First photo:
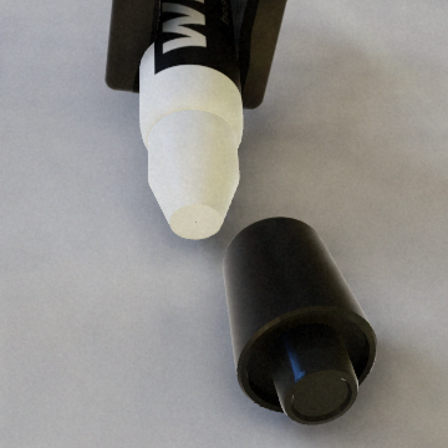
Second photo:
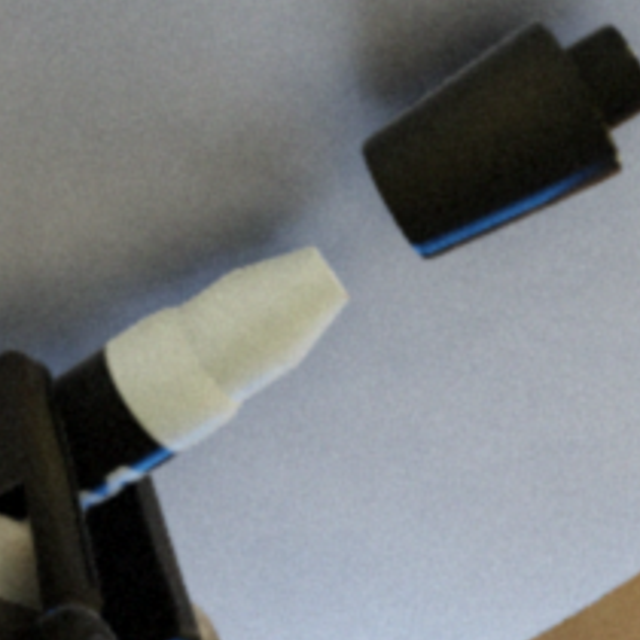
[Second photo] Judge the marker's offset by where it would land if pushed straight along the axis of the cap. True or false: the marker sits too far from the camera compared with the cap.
True

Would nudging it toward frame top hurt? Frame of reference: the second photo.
No

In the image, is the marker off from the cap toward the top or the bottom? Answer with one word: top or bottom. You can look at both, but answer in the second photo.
bottom

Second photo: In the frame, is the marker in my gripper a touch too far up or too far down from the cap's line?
down

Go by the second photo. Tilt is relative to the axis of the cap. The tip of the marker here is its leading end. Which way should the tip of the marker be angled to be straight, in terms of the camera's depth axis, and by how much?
Toward the camera, 11.6°

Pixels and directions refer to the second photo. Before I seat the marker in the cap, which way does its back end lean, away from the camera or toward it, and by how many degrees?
Toward the camera, by 11.6 degrees.

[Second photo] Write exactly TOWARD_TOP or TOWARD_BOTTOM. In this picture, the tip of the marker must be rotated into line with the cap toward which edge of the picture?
TOWARD_BOTTOM

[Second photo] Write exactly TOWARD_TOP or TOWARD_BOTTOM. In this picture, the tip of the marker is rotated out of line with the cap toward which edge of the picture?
TOWARD_TOP
